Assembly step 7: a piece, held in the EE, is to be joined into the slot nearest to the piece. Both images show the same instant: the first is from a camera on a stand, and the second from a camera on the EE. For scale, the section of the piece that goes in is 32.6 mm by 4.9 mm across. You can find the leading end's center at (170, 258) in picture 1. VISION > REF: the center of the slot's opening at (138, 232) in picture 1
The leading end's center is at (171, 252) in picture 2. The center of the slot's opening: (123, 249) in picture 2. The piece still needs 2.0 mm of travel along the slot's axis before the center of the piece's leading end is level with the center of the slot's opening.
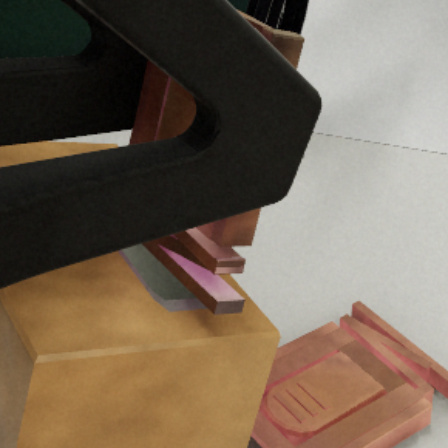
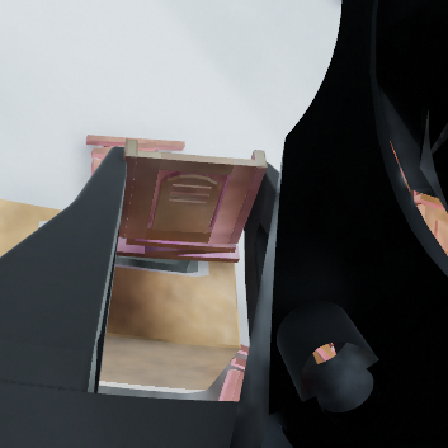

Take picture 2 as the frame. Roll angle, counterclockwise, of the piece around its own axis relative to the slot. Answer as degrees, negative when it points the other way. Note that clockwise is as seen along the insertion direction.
+2
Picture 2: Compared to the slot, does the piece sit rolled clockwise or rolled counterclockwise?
Counterclockwise
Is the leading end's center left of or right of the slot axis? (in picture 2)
Right
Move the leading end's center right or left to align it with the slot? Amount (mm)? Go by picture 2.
Left, 11 mm
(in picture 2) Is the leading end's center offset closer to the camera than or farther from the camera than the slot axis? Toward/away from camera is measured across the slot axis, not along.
Farther
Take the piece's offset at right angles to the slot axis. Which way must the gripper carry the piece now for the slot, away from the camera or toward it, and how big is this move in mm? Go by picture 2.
Toward the camera, 3 mm.
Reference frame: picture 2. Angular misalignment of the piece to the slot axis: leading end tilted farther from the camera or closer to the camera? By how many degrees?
0°
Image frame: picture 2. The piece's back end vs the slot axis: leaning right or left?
Left
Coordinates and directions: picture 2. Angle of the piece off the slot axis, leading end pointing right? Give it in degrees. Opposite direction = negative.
+5
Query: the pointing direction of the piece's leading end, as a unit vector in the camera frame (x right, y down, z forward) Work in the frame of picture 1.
[-0.28, 0.93, 0.22]
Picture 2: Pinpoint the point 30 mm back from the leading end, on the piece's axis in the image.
(192, 173)
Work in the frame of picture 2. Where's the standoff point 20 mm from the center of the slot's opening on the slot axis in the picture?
(139, 201)
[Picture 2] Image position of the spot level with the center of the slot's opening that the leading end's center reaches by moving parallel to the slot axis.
(169, 257)
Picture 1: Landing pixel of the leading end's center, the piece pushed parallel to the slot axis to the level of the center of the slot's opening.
(166, 271)
